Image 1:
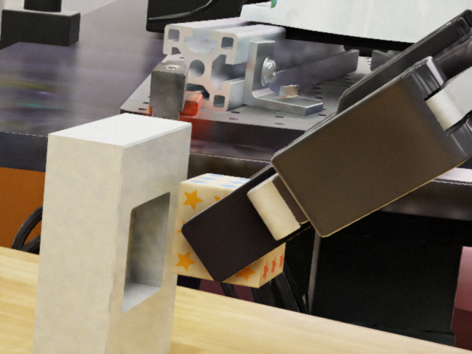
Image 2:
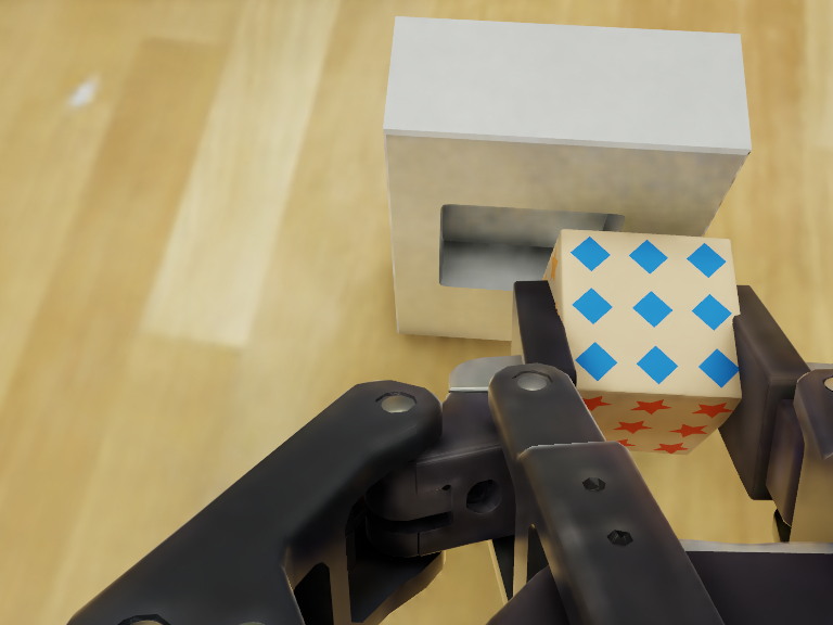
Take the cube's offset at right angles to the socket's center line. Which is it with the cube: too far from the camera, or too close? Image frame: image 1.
Too far from the camera, 15.7 mm.
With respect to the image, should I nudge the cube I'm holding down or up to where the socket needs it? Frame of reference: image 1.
down
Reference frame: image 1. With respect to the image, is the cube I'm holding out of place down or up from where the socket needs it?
up
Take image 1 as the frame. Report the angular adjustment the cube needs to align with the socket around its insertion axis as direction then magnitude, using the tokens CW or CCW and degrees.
CCW 3
